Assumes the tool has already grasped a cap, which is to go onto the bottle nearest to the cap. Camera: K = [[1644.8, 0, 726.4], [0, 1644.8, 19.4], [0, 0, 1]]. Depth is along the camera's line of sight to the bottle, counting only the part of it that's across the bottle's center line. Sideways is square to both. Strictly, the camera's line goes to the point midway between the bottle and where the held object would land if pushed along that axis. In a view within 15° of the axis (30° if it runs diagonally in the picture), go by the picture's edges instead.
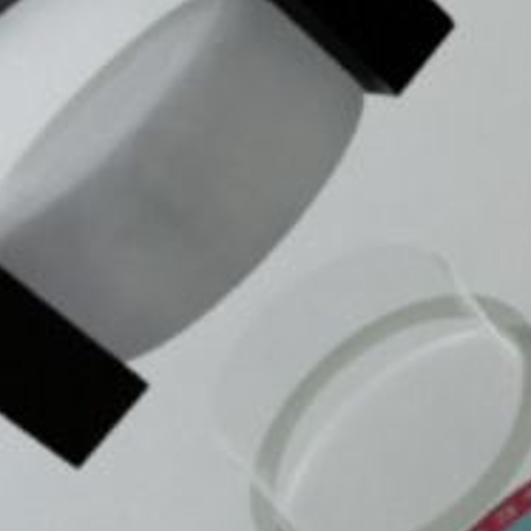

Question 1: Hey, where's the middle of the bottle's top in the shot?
(333, 351)

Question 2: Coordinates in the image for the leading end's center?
(226, 212)

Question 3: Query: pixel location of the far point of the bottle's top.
(282, 289)

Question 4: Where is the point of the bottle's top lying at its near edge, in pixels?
(392, 421)

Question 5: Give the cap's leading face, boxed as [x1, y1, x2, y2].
[84, 72, 368, 370]

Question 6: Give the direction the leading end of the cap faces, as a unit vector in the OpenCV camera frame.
[0.61, 0.68, 0.41]

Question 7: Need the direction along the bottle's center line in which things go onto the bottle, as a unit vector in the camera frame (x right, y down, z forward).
[0.37, 0.72, 0.58]

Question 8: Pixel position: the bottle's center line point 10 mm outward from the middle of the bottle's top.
(267, 272)

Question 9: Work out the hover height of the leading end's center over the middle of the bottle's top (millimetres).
17 mm

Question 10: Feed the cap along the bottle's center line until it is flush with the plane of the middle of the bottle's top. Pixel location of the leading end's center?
(340, 347)

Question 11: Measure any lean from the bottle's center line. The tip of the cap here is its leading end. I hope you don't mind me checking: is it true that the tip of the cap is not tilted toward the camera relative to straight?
No

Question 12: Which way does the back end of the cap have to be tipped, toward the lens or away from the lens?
Toward the lens

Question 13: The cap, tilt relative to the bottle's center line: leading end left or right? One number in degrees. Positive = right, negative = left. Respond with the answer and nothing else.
8

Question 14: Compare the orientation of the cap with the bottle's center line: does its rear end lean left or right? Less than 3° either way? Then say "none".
left

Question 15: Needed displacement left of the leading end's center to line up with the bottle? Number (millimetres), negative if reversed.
1
